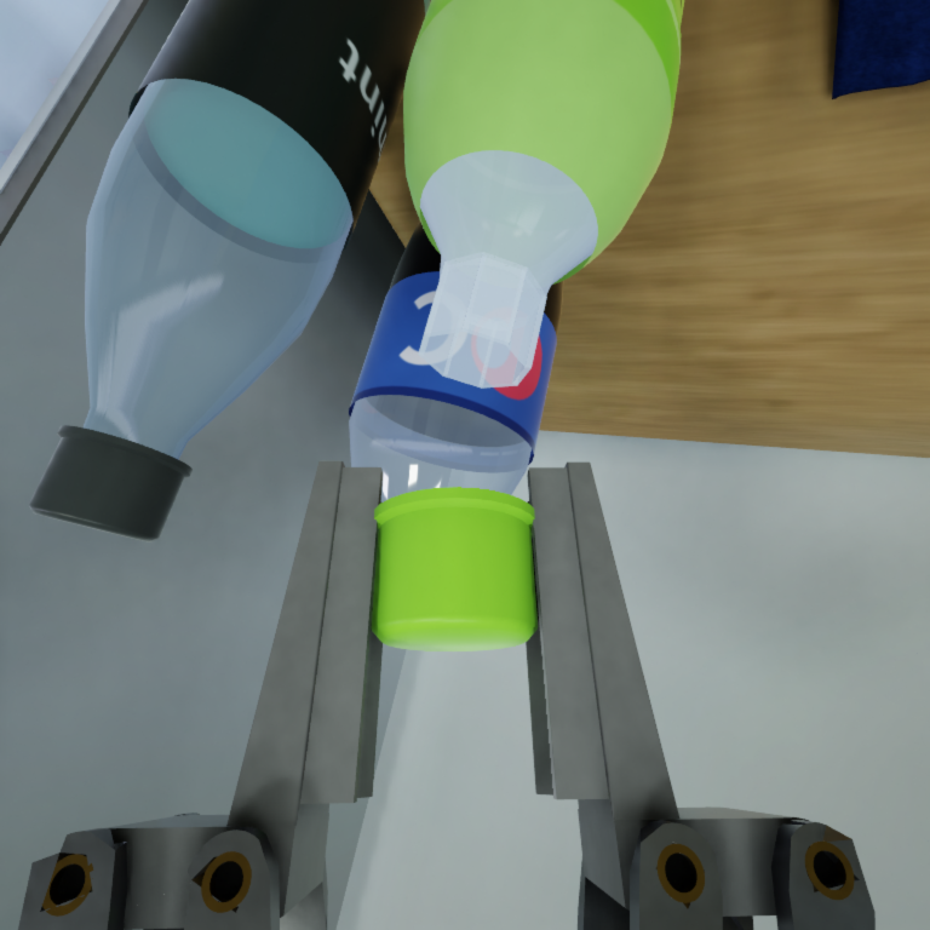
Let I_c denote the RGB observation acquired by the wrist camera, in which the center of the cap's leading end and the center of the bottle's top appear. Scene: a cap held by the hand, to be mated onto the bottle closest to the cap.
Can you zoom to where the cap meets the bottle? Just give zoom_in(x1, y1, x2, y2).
zoom_in(200, 130, 770, 700)
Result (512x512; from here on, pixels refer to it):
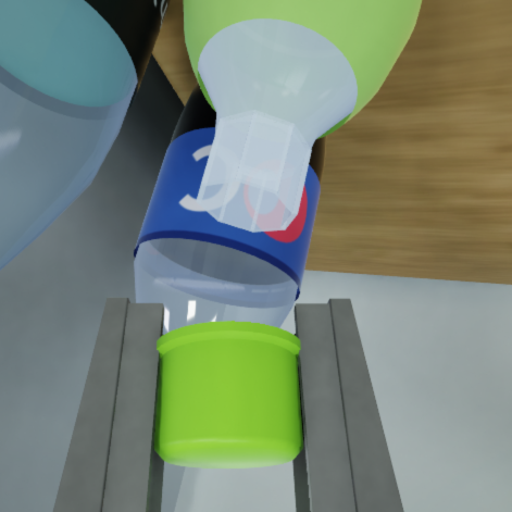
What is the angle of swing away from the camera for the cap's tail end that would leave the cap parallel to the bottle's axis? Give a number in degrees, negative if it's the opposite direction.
+11
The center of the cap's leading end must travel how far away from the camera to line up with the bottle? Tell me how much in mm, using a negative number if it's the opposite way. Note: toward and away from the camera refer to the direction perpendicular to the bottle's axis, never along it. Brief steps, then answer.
Leading end at (228, 351), bottle at (245, 208)
Gap along the axis ≈ 38.2 mm
Pushed straight on, it lands at (264, 202)
Its miss has a component of 9.8 px toward the camera
Scale that way ≈ 1.95 px/mm
Offset = 9.8 / 1.95 = 5.0 mm
Final answer: +5.0
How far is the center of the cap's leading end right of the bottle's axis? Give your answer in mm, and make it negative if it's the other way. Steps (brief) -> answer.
Leading end at (228, 351), bottle at (245, 208)
Gap along the axis ≈ 38.2 mm
Pushed straight on, it lands at (264, 202)
Its miss has a component of 17.5 px right
Scale that way ≈ 3.97 px/mm
Offset = 17.5 / 3.97 = 4.4 mm
Final answer: +4.4
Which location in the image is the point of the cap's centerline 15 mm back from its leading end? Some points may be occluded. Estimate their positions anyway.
(228, 419)
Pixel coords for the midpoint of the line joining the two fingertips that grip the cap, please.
(229, 328)
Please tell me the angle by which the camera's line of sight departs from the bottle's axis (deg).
62 deg
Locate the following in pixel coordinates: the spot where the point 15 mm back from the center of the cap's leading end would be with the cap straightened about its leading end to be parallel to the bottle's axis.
(212, 419)
